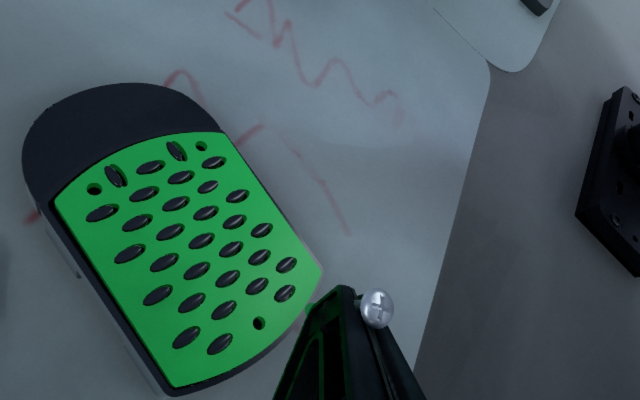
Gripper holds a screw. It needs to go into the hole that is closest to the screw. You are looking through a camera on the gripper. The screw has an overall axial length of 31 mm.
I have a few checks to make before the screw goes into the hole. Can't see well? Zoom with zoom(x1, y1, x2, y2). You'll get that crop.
zoom(240, 240, 400, 400)
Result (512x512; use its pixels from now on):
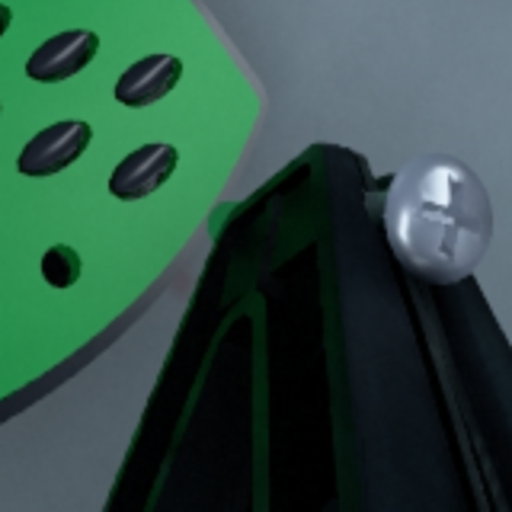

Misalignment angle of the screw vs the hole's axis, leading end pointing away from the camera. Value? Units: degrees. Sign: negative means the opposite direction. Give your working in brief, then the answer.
Leading end at [228, 225]
30 mm back along its center line: [443, 217]
If it were straight, that would be at [435, 133]
The difference has a component of 24.5 px toward the camera
At about 12.7 px/mm, that's 24.5 / 12.7 = 1.9 mm
Its tail end leans asin(1.9 / 30) = 4° that way, so its leading end points away from the camera
=> 4

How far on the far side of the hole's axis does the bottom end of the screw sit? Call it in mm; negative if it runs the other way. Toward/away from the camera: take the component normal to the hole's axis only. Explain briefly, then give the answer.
Leading end at [228, 225], hole at [61, 266]
Gap along the axis ≈ 32.7 mm
Pushed straight in, it lands at [86, 287]
Its miss has a component of 14.8 px away from the camera
Scale that way ≈ 9.48 px/mm
Offset = 14.8 / 9.48 = 1.6 mm
=> 1.6

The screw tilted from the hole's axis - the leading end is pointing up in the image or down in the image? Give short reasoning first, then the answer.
Leading end at [228, 225]
30 mm back along its center line: [443, 217]
If it were straight, that would be at [435, 133]
The difference has a component of 79.0 px down in the image
At about 16.51 px/mm, that's 79.0 / 16.51 = 4.8 mm
Its tail end leans asin(4.8 / 30) = 9° that way, so its leading end points up in the image
=> Up
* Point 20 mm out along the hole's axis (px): [137, 228]
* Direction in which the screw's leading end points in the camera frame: [-0.46, 0.24, 0.85]
